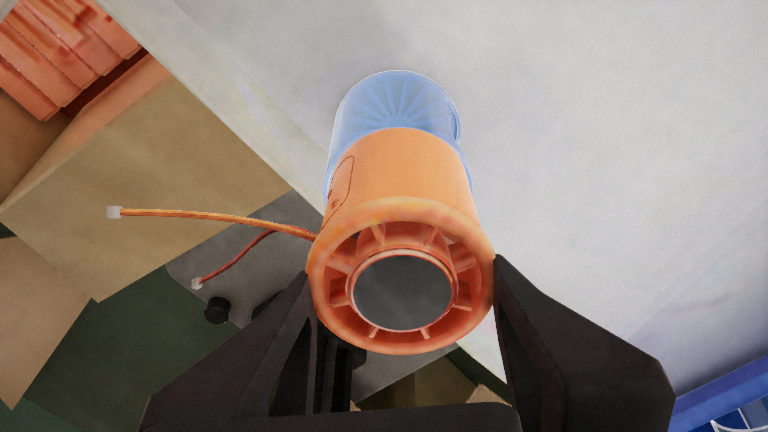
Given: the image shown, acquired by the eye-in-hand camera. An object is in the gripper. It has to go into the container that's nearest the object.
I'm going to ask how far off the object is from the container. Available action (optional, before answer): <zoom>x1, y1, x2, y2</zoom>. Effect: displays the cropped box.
<zoom>210, 50, 550, 390</zoom>
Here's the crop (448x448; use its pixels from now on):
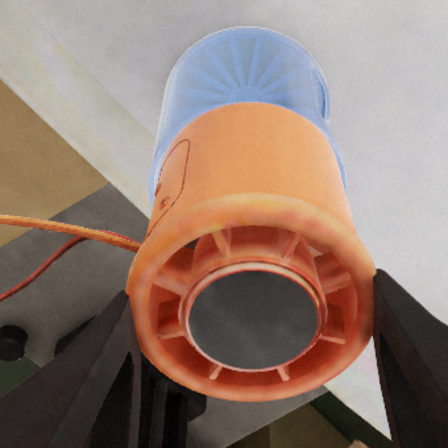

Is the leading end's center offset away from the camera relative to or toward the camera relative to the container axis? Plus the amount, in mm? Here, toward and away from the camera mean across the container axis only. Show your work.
Leading end at (249, 181), container at (247, 191)
Gap along the axis ≈ 1.7 mm
Pushed straight in, it lands at (249, 178)
Its miss has a component of 12.6 px toward the camera
Scale that way ≈ 2.98 px/mm
Offset = 12.6 / 2.98 = 4.2 mm
So: Toward, 4.2 mm

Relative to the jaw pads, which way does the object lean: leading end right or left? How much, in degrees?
Right, 1°

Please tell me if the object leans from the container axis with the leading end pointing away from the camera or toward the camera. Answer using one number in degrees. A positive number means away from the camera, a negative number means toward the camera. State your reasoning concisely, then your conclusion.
Leading end at (249, 181)
50 mm back along its center line: (252, 296)
If it were straight, that would be at (251, 300)
The difference has a component of 4.0 px toward the camera
At about 3.3 px/mm, that's 4.0 / 3.3 = 1.2 mm
Its rear end leans asin(1.2 / 50) = 1° that way, so its leading end points away from the camera
So: 1

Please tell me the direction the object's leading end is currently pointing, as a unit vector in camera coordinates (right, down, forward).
[0.01, -0.56, 0.83]

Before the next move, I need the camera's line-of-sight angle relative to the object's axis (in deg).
32°
